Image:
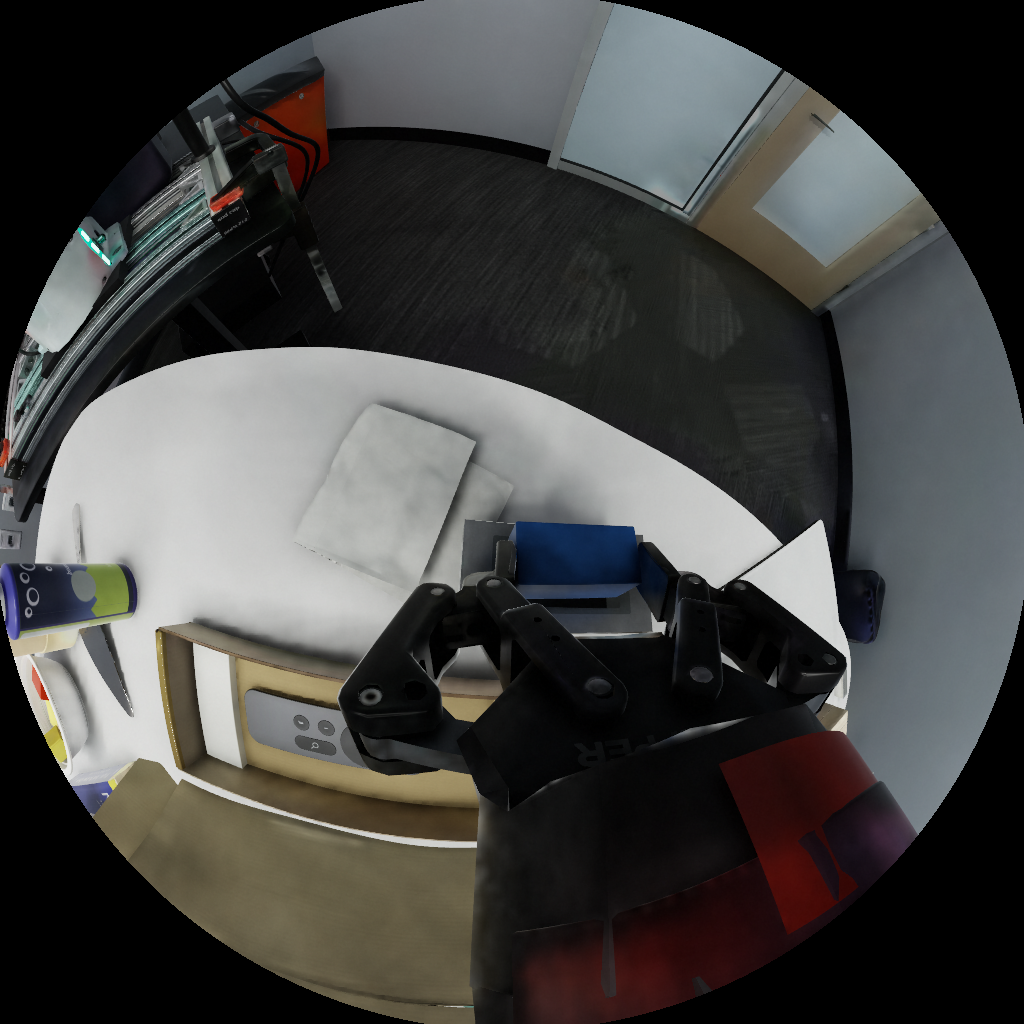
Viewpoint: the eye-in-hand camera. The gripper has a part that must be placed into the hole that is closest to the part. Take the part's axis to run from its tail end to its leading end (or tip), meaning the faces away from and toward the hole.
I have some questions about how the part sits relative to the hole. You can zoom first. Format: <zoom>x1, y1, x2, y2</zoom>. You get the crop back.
<zoom>450, 480, 660, 690</zoom>
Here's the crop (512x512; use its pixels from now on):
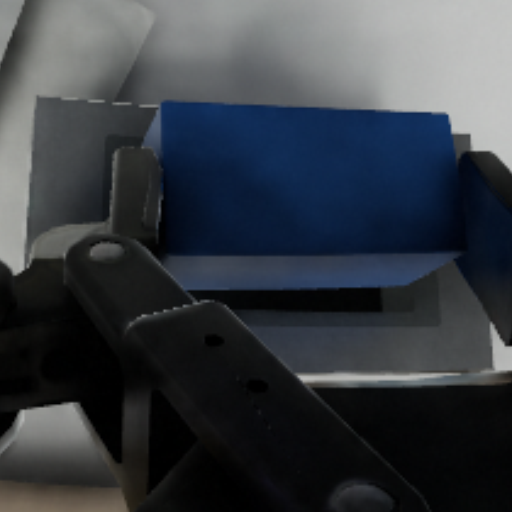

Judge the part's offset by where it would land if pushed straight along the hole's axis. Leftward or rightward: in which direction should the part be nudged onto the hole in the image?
Rightward

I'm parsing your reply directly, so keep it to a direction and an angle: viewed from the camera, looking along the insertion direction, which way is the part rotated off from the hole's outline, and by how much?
counterclockwise 2.8°

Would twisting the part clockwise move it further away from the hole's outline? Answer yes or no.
No

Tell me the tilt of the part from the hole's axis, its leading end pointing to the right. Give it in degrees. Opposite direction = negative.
0.0
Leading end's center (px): [274, 223]
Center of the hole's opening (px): [278, 234]
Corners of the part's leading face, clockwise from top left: [134, 155], [391, 163], [407, 286], [138, 290]
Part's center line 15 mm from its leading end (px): [298, 201]
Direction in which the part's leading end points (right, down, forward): [-0.18, 0.43, 0.88]
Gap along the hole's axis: 2.8 mm
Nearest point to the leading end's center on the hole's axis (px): [282, 231]
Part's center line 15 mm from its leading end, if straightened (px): [298, 202]
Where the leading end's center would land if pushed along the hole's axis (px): [270, 227]
